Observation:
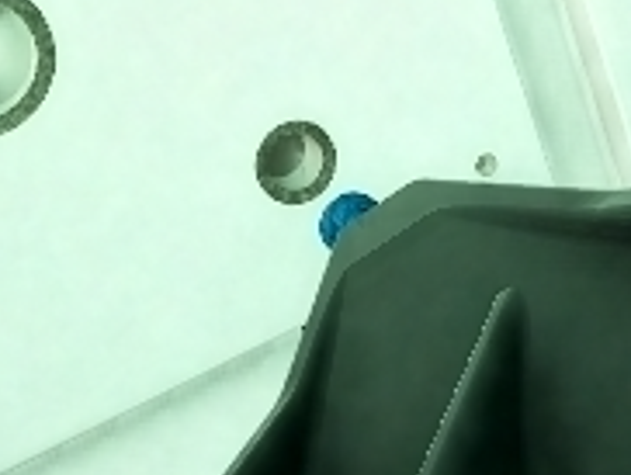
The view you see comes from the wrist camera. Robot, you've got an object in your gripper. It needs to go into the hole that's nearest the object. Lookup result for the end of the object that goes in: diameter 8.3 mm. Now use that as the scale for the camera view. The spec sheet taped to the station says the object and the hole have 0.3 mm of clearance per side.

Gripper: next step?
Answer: Shift the object 2 mm right and 2 mm up in the image. Then push it straight in.
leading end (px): x=349, y=222
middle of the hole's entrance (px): x=296, y=162
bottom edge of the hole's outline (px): x=296, y=192
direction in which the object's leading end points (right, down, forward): [-0.32, -0.05, 0.95]
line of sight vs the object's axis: 25°
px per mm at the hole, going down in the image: 6.6
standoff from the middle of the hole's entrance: 29 mm
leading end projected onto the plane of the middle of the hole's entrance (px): x=284, y=173
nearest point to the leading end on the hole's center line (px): x=363, y=209
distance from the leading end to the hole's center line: 2 mm
